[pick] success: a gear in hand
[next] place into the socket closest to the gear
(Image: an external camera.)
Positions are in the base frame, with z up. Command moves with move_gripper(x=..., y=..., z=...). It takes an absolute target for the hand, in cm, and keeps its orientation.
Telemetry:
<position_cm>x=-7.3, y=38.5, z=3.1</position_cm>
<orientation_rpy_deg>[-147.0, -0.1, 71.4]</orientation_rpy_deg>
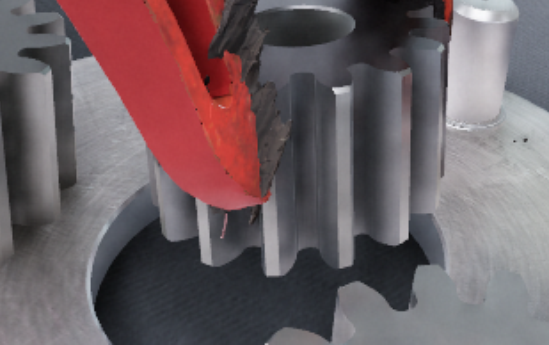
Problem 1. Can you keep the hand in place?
move_gripper(x=-7.3, y=38.5, z=3.1)

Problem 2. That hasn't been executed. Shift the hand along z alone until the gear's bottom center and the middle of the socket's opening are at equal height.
move_gripper(x=-7.3, y=38.5, z=2.2)
